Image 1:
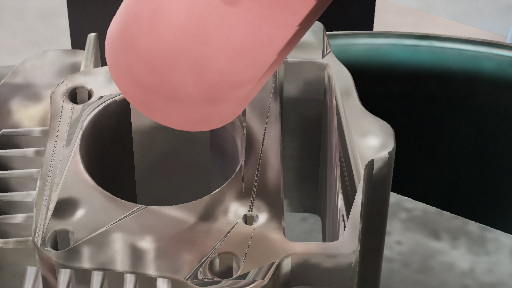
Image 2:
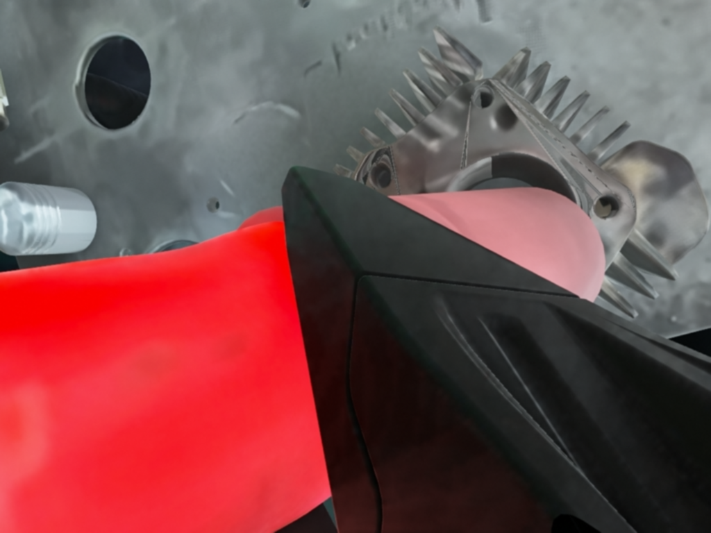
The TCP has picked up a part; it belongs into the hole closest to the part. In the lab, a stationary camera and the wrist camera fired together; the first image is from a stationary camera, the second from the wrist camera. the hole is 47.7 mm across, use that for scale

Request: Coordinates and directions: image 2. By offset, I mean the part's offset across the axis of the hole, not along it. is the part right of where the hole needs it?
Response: yes
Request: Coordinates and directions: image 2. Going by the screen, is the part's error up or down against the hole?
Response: The error is down on the screen.
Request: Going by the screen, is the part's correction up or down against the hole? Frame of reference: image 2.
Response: The correction is up on the screen.
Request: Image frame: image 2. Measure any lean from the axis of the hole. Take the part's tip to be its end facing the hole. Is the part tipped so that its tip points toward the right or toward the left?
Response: Its tip points toward the right.
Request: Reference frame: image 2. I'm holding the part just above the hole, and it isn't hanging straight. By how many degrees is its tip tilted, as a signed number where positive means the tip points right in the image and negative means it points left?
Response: 25°
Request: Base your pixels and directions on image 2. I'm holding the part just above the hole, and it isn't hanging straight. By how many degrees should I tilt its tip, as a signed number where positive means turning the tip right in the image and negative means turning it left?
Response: -25°
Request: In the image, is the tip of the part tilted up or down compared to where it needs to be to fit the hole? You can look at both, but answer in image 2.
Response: up
